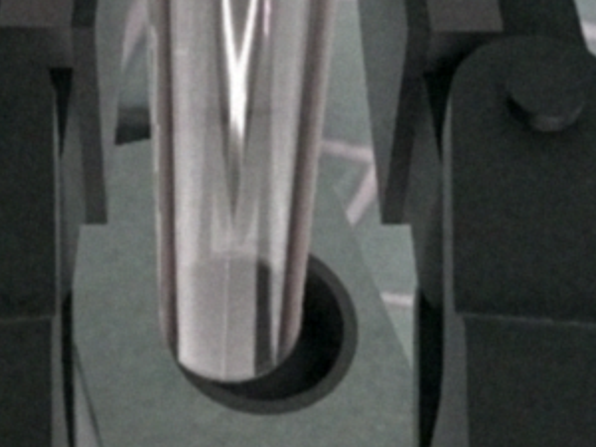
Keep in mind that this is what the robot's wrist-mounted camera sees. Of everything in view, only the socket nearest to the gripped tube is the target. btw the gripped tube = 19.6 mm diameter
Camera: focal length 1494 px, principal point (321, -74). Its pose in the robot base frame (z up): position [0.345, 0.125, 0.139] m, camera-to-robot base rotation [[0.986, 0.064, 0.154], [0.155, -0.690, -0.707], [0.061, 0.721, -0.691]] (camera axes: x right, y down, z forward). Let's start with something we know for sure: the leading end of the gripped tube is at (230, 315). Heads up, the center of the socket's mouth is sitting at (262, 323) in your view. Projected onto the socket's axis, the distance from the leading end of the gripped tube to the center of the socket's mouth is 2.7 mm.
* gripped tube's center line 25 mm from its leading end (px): (233, 225)
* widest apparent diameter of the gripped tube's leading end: 145 px
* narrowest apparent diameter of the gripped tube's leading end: 134 px
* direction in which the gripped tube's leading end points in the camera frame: [-0.06, 0.64, 0.76]
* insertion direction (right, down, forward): [-0.15, 0.69, 0.71]
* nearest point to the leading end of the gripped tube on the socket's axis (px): (264, 313)
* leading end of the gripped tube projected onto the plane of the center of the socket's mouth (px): (228, 325)
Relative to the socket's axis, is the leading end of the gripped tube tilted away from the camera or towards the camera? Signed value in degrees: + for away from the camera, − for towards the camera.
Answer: +5
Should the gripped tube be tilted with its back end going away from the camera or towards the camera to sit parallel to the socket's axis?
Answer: away
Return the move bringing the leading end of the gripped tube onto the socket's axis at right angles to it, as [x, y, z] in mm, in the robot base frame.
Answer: [4.8, 0.0, -0.5]
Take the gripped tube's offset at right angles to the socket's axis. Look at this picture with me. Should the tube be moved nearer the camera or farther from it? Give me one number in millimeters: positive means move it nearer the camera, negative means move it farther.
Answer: -2 mm
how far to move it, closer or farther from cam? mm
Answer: farther, 2 mm
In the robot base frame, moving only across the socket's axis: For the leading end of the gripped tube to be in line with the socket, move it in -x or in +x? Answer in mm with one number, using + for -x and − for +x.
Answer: -5
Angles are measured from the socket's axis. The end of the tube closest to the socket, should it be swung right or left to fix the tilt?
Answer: It should be swung left.
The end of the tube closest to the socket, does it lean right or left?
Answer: It leans right.
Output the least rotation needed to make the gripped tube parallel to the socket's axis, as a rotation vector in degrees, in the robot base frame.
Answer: [-4, 0, -6]
